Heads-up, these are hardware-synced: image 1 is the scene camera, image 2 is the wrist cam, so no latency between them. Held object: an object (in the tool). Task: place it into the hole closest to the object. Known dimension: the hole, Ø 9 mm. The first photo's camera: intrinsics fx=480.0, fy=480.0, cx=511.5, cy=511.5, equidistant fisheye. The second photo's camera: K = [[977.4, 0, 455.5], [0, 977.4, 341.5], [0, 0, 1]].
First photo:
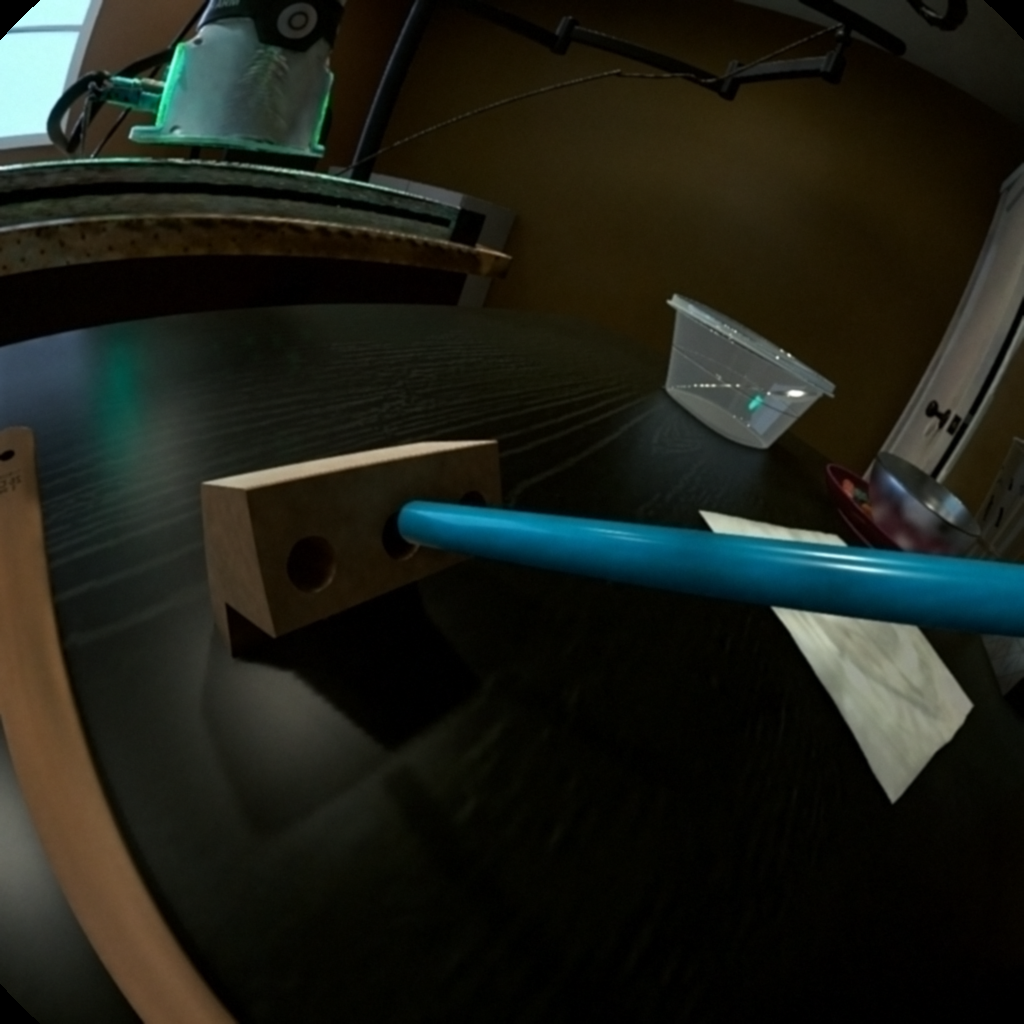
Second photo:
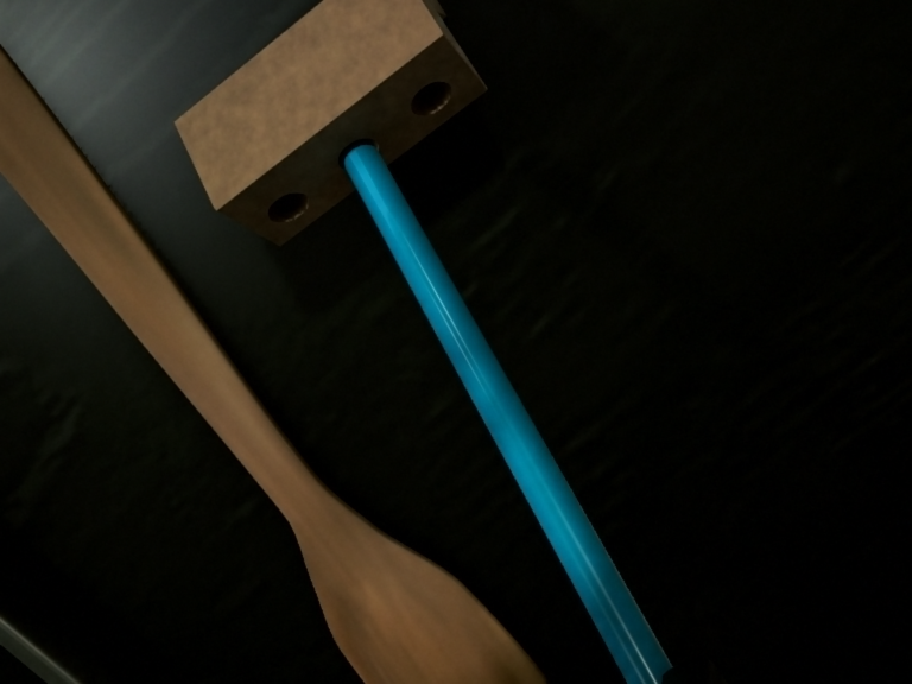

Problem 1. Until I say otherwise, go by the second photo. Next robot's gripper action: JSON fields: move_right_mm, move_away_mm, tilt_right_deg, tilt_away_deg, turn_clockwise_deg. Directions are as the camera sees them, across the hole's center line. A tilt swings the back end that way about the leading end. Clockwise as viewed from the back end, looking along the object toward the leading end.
{"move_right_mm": 0.0, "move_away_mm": 2.7, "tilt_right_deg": 0, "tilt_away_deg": 0, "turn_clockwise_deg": 0}
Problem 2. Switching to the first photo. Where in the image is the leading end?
(411, 521)
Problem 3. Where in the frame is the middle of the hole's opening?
(402, 535)
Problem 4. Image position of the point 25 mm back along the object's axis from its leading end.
(527, 538)
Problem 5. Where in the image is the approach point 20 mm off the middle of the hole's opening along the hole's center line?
(487, 550)
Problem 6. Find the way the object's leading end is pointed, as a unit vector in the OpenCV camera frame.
[-0.79, -0.08, 0.61]
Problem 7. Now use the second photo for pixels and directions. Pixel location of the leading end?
(359, 155)
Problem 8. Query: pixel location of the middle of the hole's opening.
(358, 154)
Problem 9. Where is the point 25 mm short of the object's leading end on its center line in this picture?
(413, 251)
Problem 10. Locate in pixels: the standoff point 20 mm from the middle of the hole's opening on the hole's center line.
(400, 228)
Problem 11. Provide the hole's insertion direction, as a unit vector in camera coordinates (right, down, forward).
[-0.45, -0.80, 0.40]
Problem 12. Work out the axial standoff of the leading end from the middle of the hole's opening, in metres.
0.0021
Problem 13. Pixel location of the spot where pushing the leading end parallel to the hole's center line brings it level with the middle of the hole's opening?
(355, 147)
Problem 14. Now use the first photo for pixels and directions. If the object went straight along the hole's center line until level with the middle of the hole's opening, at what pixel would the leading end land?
(403, 520)
